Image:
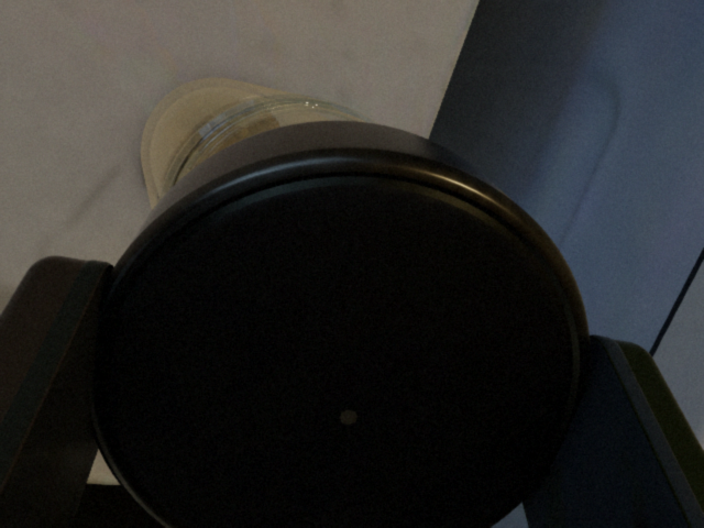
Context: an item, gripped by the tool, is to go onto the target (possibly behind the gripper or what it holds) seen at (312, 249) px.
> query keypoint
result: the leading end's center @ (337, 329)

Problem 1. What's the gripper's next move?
Tilt the item's rear end 16 deg to the right and 3 deg toward the top of the picture, pivoting on its leading end. Move the item 0.6 cm to the right. Then slide it straight on.
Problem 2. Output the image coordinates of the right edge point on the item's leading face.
(538, 322)
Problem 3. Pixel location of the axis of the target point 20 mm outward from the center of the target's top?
(358, 295)
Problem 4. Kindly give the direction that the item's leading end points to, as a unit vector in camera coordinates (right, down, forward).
[-0.10, -0.40, 0.91]
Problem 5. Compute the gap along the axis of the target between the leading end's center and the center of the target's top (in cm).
2.8 cm
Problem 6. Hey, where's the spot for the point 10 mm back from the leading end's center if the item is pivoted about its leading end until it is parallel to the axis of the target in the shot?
(370, 371)
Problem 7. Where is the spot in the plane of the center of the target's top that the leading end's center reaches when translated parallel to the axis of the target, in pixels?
(276, 254)
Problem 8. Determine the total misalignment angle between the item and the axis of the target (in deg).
16 deg
